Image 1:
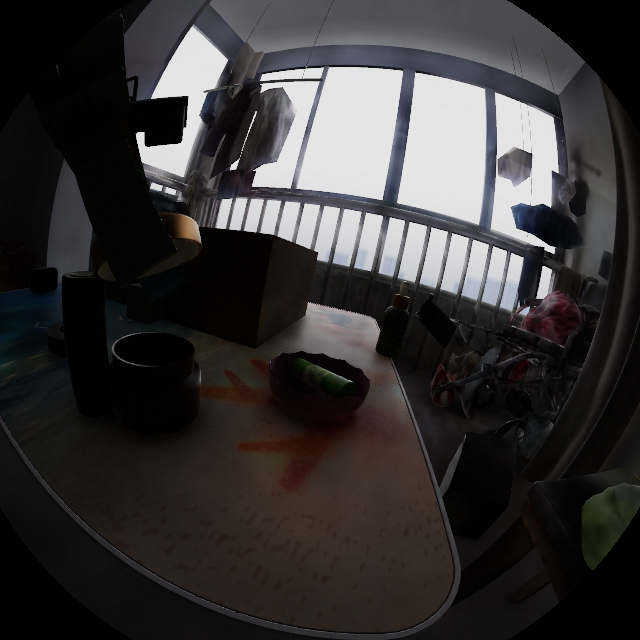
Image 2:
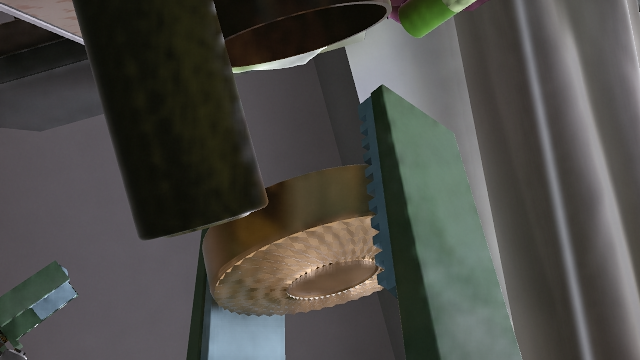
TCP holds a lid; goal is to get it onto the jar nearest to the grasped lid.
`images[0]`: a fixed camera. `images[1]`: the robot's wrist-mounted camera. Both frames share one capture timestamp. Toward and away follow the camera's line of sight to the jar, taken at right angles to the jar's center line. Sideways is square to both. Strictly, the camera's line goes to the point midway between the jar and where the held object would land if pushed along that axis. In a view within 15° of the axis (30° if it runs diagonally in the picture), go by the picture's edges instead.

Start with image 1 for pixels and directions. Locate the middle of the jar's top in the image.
[153, 346]

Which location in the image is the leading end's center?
[148, 262]

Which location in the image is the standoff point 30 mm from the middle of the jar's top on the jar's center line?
[154, 290]

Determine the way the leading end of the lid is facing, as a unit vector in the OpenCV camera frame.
[0.27, 0.96, 0.11]

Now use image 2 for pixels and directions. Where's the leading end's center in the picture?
[318, 225]

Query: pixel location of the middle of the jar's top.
[295, 37]

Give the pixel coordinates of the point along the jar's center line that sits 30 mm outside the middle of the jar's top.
[329, 161]

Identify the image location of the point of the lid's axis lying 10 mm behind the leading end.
[329, 264]

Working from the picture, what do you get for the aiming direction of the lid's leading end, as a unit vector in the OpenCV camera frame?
[-0.25, -0.86, 0.45]

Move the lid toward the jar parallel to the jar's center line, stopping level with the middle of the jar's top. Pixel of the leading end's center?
[269, 45]

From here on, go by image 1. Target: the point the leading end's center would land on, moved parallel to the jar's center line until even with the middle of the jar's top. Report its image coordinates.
[144, 350]

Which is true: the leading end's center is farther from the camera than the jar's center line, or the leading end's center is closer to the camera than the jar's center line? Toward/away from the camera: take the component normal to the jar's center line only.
closer

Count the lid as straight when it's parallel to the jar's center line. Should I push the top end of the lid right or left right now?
Right

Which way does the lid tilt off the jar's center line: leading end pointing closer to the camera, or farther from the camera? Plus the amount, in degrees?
22° closer

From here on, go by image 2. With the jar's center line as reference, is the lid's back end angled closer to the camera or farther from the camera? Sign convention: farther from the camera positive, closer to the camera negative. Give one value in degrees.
-28
